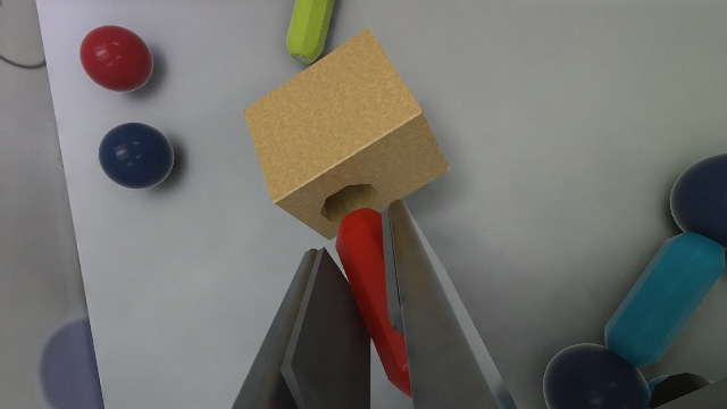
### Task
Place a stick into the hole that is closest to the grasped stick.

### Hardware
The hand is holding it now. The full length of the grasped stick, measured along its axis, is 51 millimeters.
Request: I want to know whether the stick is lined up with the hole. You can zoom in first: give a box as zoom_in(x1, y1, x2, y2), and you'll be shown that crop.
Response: zoom_in(230, 130, 440, 340)
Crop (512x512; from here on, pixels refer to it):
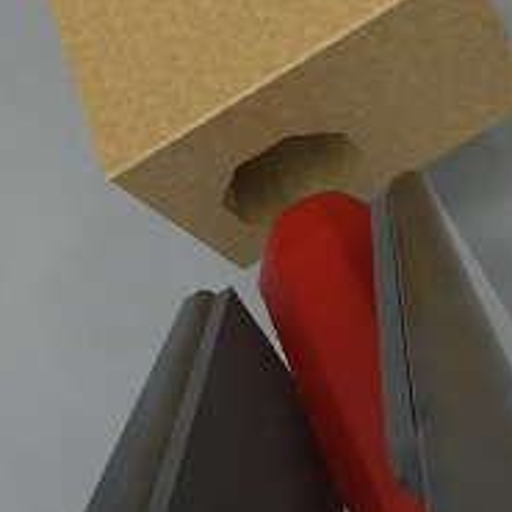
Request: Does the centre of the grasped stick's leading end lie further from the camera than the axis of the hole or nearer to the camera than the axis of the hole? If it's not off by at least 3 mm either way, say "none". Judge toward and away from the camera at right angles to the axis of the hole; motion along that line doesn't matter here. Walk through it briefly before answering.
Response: Leading end at (310, 216), hole at (293, 180)
Gap along the axis ≈ 8.1 mm
Pushed straight in, it lands at (288, 164)
Its miss has a component of 16.3 px nearer to the camera
Scale that way ≈ 4.22 px/mm
Offset = 16.3 / 4.22 = 3.9 mm
So: Nearer
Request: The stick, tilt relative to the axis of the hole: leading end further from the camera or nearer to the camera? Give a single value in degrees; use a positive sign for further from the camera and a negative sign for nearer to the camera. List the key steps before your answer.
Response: If it were straight, the stick would be seen about 60° from end-on
It's seen about 64° from end-on
Its back end leans 64 - 60 = 4° further from the camera, so its leading end points nearer to the camera
So: -4
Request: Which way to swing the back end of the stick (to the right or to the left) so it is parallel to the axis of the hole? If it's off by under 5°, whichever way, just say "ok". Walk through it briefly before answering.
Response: Leading end at (310, 216)
20 mm back along its center line: (376, 362)
If it were straight, that would be at (373, 359)
The difference has a component of 1.1 px to the right
At about 8.97 px/mm, that's 1.1 / 8.97 = 0.1 mm
Its back end leans asin(0.1 / 20) = 0° that way
So: ok
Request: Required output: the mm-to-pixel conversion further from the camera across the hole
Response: 4.1
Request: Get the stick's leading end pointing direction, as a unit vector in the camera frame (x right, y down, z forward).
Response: [-0.37, -0.80, 0.46]
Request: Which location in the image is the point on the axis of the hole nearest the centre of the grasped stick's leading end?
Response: (315, 230)
